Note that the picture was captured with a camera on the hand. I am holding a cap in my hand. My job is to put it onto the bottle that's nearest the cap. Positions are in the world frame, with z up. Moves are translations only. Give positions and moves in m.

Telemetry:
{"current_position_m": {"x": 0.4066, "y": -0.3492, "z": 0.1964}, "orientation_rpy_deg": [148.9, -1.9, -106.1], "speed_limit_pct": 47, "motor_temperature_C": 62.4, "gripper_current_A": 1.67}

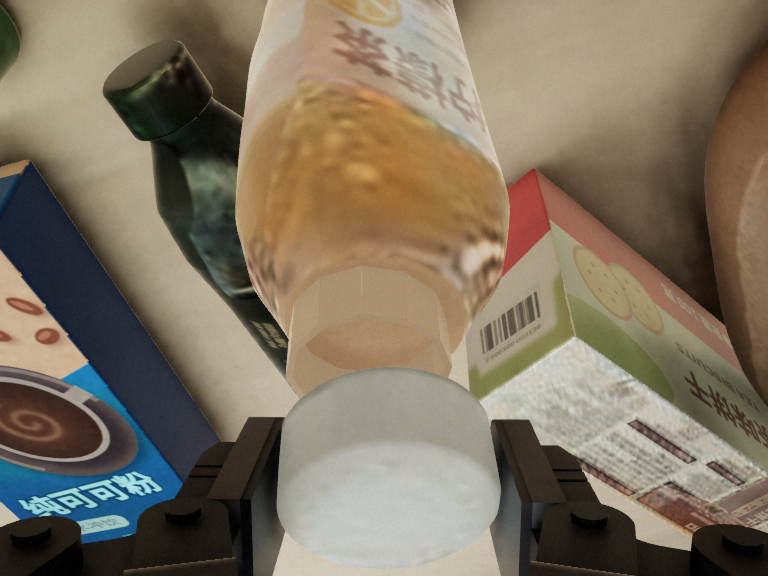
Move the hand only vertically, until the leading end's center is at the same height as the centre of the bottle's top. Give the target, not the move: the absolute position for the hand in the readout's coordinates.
{"x": 0.4066, "y": -0.3492, "z": 0.1811}
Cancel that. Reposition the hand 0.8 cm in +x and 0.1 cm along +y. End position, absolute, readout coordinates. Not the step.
{"x": 0.4146, "y": -0.3482, "z": 0.1964}
